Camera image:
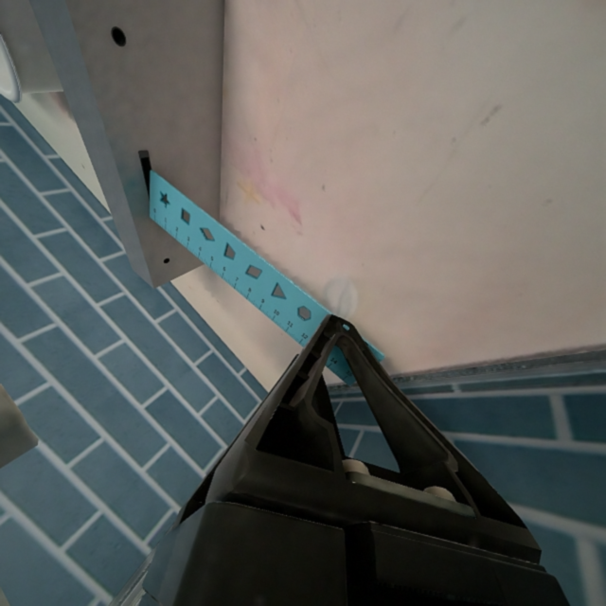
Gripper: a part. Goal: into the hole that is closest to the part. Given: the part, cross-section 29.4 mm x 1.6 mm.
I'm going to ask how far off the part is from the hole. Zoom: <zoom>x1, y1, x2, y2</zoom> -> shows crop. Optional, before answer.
<zoom>130, 130, 310, 310</zoom>
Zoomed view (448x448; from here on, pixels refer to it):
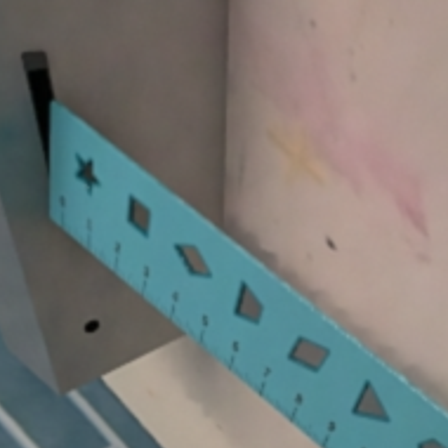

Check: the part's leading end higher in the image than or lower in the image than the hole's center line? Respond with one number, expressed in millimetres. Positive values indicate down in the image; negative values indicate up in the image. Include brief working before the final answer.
Leading end at (52, 162), hole at (52, 142)
Gap along the axis ≈ 1.5 mm
Pushed straight in, it lands at (49, 159)
Its miss has a component of 15.6 px down in the image
Scale that way ≈ 4.15 px/mm
Offset = 15.6 / 4.15 = 3.8 mm
So: 3.8

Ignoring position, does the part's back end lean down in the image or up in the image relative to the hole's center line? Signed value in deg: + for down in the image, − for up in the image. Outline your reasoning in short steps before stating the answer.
Leading end at (52, 162)
50 mm back along its center line: (198, 281)
If it were straight, that would be at (197, 278)
The difference has a component of 3.0 px down in the image
At about 4.4 px/mm, that's 3.0 / 4.4 = 0.7 mm
Its back end leans asin(0.7 / 50) = 1° that way, so its leading end points up in the image
So: 1

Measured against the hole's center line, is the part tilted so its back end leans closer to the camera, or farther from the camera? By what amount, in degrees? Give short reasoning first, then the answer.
If it were straight, the part would be seen about 40° from end-on
It's seen about 41° from end-on
Its back end leans 41 - 40 = 1° farther from the camera, so its leading end points closer to the camera
So: 1° farther

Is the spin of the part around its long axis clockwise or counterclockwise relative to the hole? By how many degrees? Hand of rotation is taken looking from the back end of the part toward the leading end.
12° clockwise

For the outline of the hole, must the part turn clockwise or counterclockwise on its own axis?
counterclockwise

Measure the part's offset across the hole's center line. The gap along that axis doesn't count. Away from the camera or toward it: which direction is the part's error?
Away from the camera.

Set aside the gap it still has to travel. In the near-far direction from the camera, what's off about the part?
It's too far from the camera.
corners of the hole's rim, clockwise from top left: (26, 70), (47, 68), (73, 200), (57, 204)
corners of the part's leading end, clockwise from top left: (50, 99), (57, 99), (55, 217), (49, 217)
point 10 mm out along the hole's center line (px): (80, 164)
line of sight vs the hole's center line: 39°
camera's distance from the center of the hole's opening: 17.5 cm
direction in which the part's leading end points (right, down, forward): [-0.77, -0.62, 0.15]
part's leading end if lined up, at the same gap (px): (56, 145)
